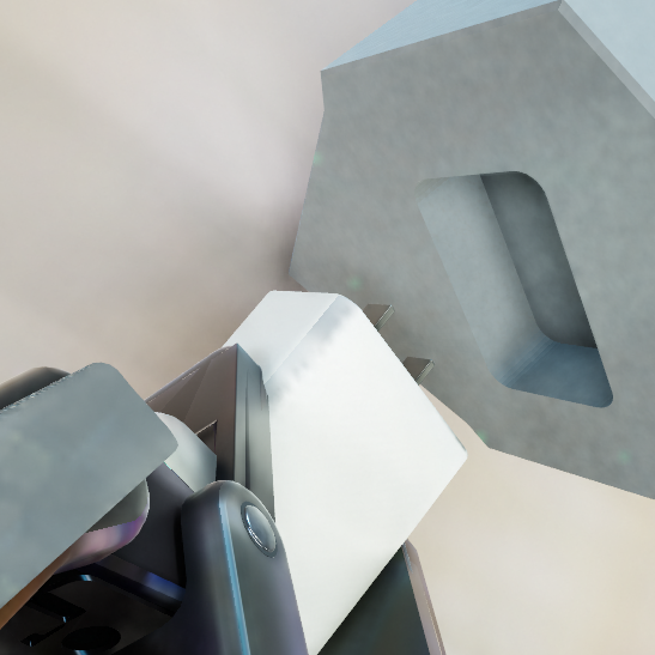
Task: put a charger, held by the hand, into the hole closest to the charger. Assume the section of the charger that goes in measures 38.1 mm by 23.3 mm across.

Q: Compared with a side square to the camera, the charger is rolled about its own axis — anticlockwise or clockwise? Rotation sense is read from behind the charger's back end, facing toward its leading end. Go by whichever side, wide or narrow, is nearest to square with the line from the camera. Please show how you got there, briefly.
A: Across its leading end, its midline runs from (379,302) to (423,362)
Square to the camera, that would run from (367,307) to (437,360)
So it's rolled about 35° clockwise
Answer: Clockwise

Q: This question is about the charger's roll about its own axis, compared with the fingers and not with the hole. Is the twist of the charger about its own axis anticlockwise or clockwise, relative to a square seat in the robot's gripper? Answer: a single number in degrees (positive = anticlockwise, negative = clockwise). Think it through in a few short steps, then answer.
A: Across its leading end, its midline runs from (379,302) to (423,362)
Square in the fingers, that would run from (378,302) to (424,362)
So it's rolled about 2° clockwise
Answer: -2

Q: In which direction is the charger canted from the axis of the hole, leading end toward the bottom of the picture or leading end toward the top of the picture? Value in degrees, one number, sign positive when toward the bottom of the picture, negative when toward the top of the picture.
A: -10

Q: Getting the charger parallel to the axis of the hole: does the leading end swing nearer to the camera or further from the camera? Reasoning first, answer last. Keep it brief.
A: If it were straight, the charger would be seen about 62° from end-on
It's seen about 66° from end-on
Its back end leans 66 - 62 = 4° further from the camera, so its leading end points nearer to the camera
Answer: Further

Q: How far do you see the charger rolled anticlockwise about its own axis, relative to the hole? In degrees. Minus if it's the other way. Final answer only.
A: +1

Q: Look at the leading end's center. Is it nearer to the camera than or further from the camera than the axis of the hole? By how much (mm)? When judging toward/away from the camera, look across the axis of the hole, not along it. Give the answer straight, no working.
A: Further, 16.3 mm

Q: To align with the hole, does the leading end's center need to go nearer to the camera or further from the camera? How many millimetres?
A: Nearer, 16.3 mm

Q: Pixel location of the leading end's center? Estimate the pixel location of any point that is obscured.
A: (402,333)

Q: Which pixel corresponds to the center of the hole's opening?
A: (512,295)

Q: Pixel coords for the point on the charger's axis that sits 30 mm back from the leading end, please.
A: (289,474)

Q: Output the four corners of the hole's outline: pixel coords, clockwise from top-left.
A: (406,179), (537,169), (619,412), (494,384)

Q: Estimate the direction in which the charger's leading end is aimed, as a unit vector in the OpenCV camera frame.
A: [0.62, -0.76, 0.18]

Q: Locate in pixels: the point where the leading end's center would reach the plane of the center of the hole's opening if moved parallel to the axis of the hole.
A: (437,302)

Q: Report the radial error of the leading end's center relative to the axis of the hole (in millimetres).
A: 17.6 mm
